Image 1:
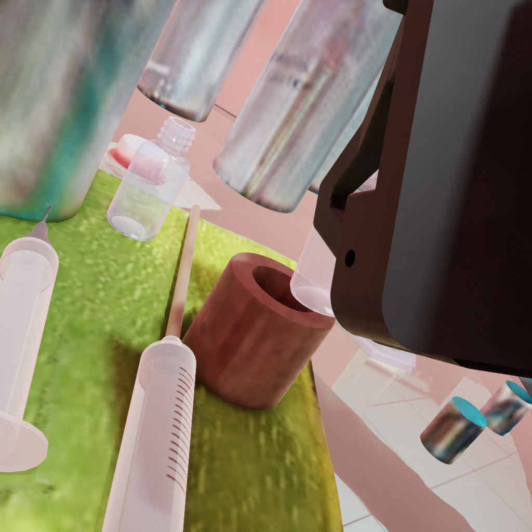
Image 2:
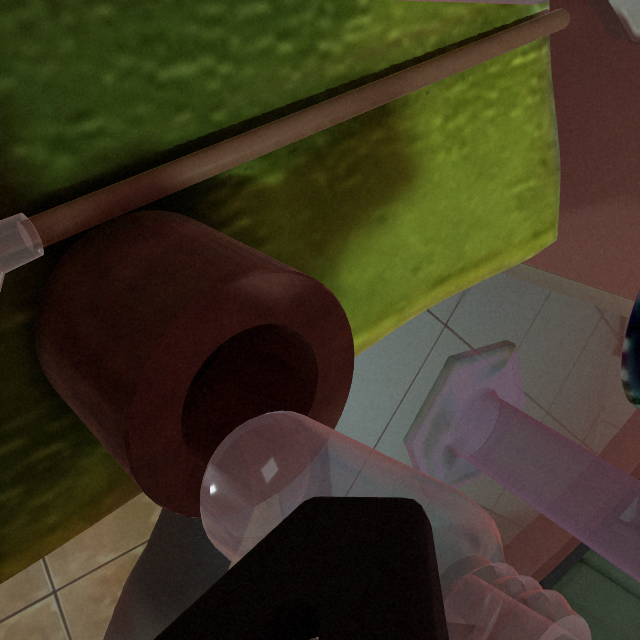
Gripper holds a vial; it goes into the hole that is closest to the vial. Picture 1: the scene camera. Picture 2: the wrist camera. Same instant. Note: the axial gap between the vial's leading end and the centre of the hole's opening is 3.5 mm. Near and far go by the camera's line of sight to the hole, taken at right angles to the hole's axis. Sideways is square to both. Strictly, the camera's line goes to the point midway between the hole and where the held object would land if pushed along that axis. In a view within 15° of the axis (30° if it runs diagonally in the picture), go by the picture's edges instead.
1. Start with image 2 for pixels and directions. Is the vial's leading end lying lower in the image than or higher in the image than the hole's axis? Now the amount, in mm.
Lower, 8.4 mm
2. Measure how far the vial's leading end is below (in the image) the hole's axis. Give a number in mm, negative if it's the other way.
8.4
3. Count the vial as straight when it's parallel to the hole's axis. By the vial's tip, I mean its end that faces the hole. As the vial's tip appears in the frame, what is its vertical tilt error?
Tip tilted down
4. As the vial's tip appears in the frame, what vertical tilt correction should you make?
Tip tilted up
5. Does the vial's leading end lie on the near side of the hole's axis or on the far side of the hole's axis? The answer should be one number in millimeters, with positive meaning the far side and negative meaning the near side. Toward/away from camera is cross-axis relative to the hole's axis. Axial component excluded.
8.9
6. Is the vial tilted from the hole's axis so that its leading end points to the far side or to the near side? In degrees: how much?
Far side, 10°
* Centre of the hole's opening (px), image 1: (284,288)
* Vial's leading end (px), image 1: (321,300)
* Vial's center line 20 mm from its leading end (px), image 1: (343,247)
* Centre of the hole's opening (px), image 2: (254,400)
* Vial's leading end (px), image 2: (262,480)
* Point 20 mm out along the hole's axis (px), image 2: (340,466)
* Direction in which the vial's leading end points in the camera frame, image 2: [-0.59, -0.17, 0.79]
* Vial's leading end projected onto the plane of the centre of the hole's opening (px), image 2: (249,469)
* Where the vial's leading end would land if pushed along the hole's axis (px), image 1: (315,308)
